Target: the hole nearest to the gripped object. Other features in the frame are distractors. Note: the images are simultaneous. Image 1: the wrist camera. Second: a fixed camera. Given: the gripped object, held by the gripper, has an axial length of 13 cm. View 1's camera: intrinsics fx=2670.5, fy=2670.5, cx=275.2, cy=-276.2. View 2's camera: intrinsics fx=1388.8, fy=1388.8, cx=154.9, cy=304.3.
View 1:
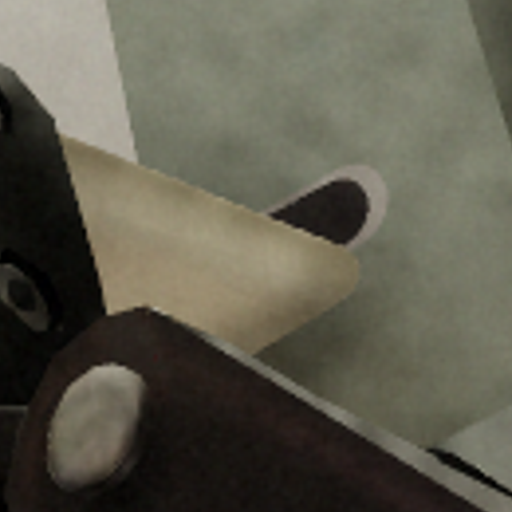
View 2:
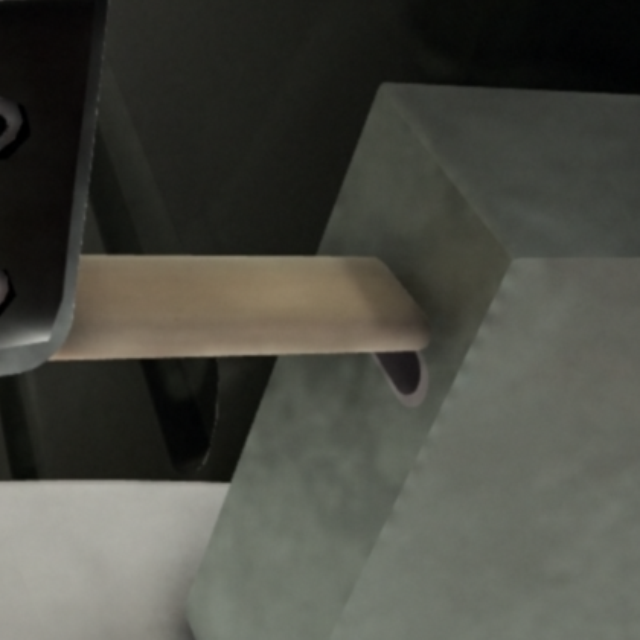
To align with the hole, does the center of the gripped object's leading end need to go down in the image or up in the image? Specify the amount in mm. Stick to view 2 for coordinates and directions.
down, 4.7 mm
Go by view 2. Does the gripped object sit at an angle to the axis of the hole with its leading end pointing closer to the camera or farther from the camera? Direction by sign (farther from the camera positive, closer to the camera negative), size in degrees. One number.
+8
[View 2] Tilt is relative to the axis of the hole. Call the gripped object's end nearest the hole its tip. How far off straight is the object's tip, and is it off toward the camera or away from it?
8°, away from the camera
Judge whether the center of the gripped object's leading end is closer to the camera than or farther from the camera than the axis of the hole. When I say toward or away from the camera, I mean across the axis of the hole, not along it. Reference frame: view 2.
closer
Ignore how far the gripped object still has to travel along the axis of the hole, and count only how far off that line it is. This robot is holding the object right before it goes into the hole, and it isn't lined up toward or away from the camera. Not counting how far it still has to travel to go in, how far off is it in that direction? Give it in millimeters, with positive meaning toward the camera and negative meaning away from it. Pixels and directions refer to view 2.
+4.6 mm
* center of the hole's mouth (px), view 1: [289, 238]
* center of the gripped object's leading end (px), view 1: [295, 306]
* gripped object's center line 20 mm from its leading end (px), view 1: [132, 247]
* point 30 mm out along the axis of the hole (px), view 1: [68, 85]
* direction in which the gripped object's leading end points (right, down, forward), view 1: [0.59, 0.37, 0.71]
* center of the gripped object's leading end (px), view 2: [401, 302]
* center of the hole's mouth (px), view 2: [389, 344]
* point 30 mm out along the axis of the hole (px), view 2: [147, 351]
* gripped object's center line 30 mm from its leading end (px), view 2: [172, 303]
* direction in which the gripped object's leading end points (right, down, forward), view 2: [0.86, 0.00, 0.50]
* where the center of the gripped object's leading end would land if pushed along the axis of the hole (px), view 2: [410, 302]
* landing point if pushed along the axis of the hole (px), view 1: [302, 311]
